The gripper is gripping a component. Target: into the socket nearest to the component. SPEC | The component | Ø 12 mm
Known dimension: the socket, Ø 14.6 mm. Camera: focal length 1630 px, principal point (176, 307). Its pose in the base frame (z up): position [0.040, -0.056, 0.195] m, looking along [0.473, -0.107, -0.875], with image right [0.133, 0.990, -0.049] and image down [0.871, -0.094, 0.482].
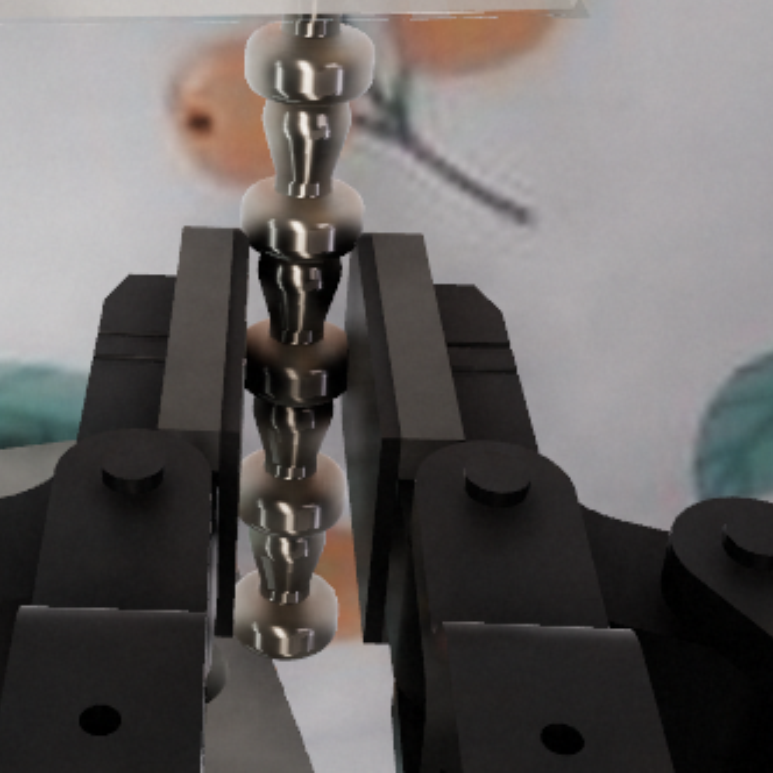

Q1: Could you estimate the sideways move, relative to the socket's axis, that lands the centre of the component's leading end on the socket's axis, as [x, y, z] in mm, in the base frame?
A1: [-1.5, -13.3, -1.6]
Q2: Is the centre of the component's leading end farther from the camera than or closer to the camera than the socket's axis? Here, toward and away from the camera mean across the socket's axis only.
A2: closer
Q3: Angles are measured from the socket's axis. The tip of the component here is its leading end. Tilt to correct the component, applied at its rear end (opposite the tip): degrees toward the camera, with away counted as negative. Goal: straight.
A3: 3°
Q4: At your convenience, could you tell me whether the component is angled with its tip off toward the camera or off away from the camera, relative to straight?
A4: Toward
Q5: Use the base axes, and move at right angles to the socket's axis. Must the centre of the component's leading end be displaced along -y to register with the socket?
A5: yes
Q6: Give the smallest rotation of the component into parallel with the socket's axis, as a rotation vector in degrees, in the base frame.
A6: [0, 3, 2]
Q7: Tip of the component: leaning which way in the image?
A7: Left
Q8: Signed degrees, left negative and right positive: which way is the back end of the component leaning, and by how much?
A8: +2°
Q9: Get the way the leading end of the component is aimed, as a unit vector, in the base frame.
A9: [0.99, -0.14, 0.05]
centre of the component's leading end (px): (282, 633)
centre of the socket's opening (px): (165, 670)
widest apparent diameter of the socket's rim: 127 px
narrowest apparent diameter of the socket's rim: 86 px
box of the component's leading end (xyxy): [228, 601, 336, 667]
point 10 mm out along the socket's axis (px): (162, 601)
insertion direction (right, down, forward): [0.02, 0.88, 0.48]
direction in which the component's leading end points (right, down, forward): [-0.01, 0.90, 0.44]
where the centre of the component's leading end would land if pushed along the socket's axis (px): (281, 682)
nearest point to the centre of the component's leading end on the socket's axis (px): (163, 621)
